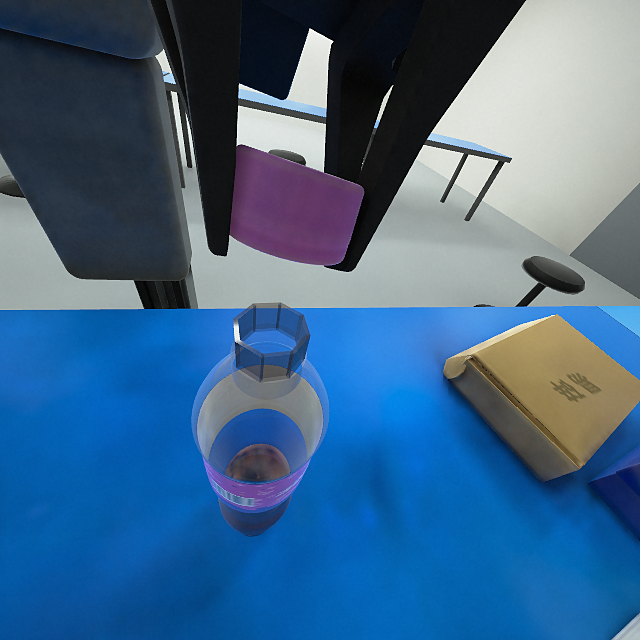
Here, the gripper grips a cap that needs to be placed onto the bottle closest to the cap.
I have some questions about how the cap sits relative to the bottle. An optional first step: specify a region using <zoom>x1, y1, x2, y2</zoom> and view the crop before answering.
<zoom>120, 110, 430, 420</zoom>
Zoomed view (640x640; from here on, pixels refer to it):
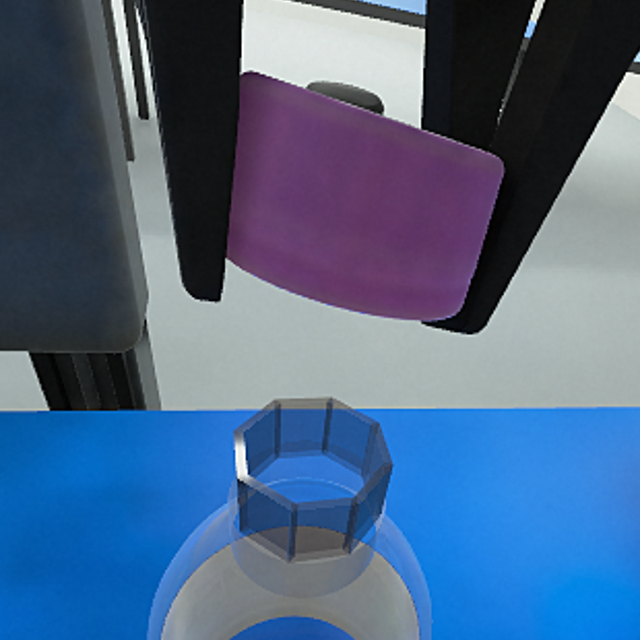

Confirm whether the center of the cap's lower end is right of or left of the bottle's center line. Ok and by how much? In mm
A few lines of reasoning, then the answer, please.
Leading end at (344, 269), bottle at (314, 447)
Gap along the axis ≈ 28.5 mm
Pushed straight on, it lands at (325, 433)
Its miss has a component of 9.4 px right
Scale that way ≈ 6.49 px/mm
Offset = 9.4 / 6.49 = 1.4 mm
Final answer: 1.4 mm right

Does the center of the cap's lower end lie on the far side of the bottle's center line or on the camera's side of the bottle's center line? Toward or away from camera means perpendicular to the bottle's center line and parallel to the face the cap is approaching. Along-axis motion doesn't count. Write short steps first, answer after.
Leading end at (344, 269), bottle at (314, 447)
Gap along the axis ≈ 28.5 mm
Pushed straight on, it lands at (325, 433)
Its miss has a component of 15.1 px away from the camera
Scale that way ≈ 4.58 px/mm
Offset = 15.1 / 4.58 = 3.3 mm
Final answer: Far side

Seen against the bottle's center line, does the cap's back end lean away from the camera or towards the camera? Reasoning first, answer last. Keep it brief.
If it were straight, the cap would be seen about 62° from end-on
It's seen about 75° from end-on
Its back end leans 75 - 62 = 13° away from the camera, so its leading end points towards the camera
Final answer: Away
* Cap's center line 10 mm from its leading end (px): (364, 183)
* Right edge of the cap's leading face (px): (459, 301)
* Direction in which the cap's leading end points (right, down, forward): [-0.29, 0.83, 0.48]
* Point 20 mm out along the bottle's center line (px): (324, 340)
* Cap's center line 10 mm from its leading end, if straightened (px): (353, 186)
